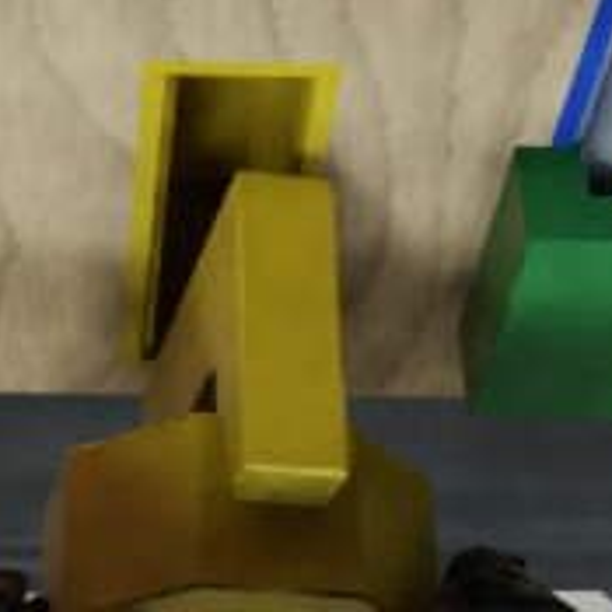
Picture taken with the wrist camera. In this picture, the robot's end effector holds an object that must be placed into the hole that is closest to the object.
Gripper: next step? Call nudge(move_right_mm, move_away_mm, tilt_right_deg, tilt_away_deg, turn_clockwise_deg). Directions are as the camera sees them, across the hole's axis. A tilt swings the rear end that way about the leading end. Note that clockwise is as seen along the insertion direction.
nudge(-0.5, -6.0, 1, -2, -8)
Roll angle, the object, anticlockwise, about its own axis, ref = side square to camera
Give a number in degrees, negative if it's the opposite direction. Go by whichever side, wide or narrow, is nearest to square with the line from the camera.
-13
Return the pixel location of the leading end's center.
(230, 293)
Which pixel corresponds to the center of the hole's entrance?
(220, 231)
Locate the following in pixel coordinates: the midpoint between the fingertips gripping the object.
(239, 593)
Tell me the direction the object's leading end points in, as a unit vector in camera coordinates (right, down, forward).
[0.00, -0.80, 0.60]
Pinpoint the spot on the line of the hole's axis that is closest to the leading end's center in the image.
(221, 252)
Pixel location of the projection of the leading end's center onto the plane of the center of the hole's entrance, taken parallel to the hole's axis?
(229, 272)
